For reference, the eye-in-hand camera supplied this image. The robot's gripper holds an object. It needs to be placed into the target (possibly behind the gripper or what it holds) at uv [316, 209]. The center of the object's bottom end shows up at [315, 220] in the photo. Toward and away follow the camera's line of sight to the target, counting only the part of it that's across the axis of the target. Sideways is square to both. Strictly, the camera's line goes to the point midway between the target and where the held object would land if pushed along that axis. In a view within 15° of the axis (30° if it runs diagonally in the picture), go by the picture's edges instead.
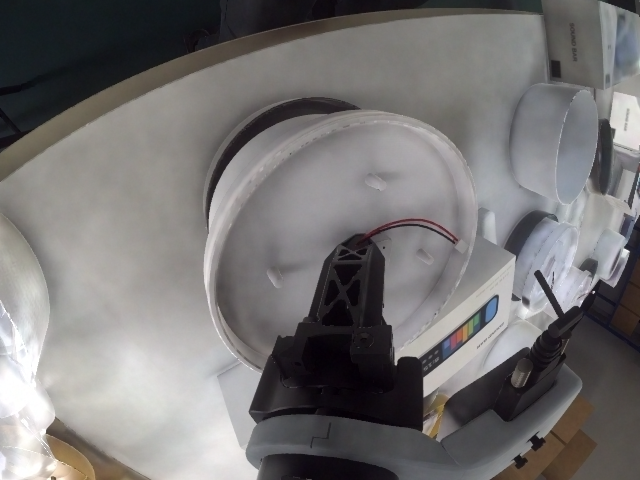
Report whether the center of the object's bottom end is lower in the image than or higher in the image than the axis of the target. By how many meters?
Lower, 0.007 m

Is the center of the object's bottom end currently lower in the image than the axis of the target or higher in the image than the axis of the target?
Lower

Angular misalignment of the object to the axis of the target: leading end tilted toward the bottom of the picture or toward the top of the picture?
Up

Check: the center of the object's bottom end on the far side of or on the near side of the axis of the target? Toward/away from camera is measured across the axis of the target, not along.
Near side

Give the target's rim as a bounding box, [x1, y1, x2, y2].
[208, 100, 401, 299]

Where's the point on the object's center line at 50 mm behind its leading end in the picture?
[347, 253]

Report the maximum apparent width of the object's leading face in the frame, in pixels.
206 px

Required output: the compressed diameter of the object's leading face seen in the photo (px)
176 px

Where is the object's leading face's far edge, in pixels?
[373, 265]

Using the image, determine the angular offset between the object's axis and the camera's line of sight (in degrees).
33°

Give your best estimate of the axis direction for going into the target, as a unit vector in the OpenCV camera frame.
[-0.43, -0.40, 0.81]

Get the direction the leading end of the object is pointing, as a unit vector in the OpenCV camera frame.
[-0.40, -0.44, 0.81]

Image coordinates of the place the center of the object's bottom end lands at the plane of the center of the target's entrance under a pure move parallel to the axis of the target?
[302, 210]

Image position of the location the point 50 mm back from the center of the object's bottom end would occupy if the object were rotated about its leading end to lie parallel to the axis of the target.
[350, 249]
